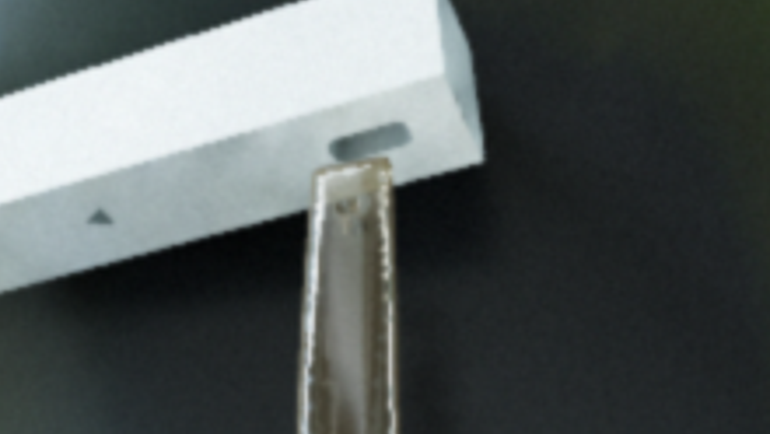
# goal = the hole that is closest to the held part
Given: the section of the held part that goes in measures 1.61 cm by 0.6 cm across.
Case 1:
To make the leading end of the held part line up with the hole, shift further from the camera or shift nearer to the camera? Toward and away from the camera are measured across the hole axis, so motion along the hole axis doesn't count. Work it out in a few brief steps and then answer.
Leading end at (352, 167), hole at (370, 142)
Gap along the axis ≈ 4.7 mm
Pushed straight in, it lands at (352, 150)
Its miss has a component of 7.4 px further from the camera
Scale that way ≈ 3.44 px/mm
Offset = 7.4 / 3.44 = 2.2 mm
So: Nearer
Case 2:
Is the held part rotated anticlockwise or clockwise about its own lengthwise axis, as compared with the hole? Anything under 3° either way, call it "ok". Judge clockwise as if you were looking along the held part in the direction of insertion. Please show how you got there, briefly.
Across its leading end, its midline runs from (314, 174) to (390, 160)
Matched to the hole, that would run from (316, 178) to (389, 156)
So it's rolled about 8° clockwise
So: Clockwise
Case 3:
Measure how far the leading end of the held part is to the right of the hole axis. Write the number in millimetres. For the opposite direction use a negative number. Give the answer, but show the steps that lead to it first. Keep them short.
Leading end at (352, 167), hole at (370, 142)
Gap along the axis ≈ 4.7 mm
Pushed straight in, it lands at (352, 150)
Its miss has a component of 18.1 px to the left
Scale that way ≈ 5.05 px/mm
Offset = 18.1 / 5.05 = 3.6 mm
So: -3.6
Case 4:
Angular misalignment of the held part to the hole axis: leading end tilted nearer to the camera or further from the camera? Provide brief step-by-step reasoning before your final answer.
Leading end at (352, 167)
50 mm back along its center line: (350, 381)
If it were straight, that would be at (355, 400)
The difference has a component of 17.7 px nearer to the camera
At about 3.23 px/mm, that's 17.7 / 3.23 = 5.5 mm
Its tail end leans asin(5.5 / 50) = 6° that way, so its leading end points further from the camera
So: Further
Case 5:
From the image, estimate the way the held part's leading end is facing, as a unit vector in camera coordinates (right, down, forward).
[-0.02, -0.62, 0.78]
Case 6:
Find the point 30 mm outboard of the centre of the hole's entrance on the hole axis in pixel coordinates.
(374, 266)
